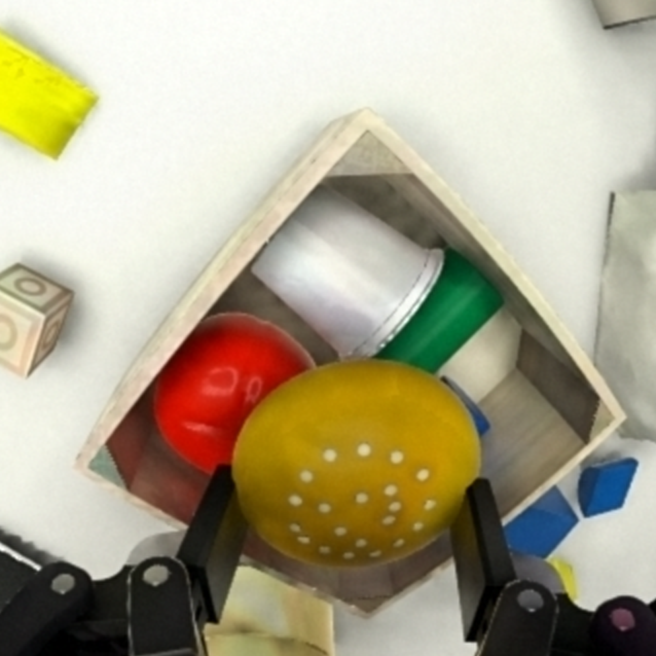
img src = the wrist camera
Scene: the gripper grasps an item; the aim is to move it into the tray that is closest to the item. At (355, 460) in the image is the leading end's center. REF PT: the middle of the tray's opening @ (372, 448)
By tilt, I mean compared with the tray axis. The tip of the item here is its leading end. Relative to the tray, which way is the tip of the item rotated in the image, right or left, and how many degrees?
Right, 2 degrees
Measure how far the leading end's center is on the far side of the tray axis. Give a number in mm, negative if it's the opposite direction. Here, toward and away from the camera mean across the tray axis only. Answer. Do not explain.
-3.4
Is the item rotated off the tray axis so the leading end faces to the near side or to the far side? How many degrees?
4° to the near side
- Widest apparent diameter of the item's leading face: 236 px
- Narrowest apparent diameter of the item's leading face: 176 px
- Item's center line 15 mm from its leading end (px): (363, 500)
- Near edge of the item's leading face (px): (326, 361)
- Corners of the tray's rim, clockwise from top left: (366, 126), (615, 419), (366, 614), (87, 466)
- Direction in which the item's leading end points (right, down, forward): [-0.03, -0.54, 0.84]
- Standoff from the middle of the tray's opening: 7.4 mm
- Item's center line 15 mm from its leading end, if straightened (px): (364, 496)
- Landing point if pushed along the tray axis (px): (351, 444)
